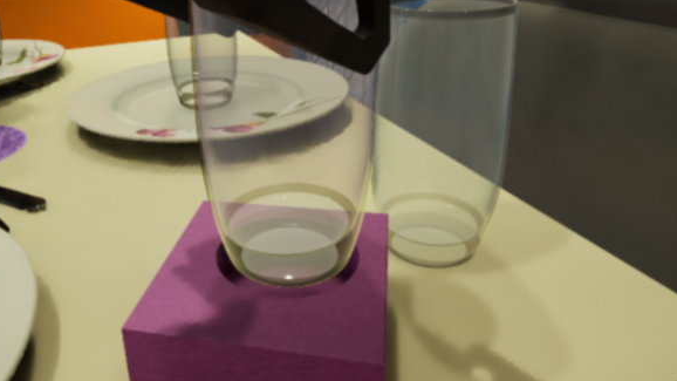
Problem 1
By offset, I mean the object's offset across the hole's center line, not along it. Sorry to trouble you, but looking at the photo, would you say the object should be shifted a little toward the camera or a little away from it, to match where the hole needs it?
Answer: away
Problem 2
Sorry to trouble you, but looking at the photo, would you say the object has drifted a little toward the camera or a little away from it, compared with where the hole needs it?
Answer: toward
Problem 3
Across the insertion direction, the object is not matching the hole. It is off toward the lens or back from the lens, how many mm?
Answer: Toward the lens, 5.9 mm.
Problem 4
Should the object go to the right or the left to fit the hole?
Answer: It should go to the left.
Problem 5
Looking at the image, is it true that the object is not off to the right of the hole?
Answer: No
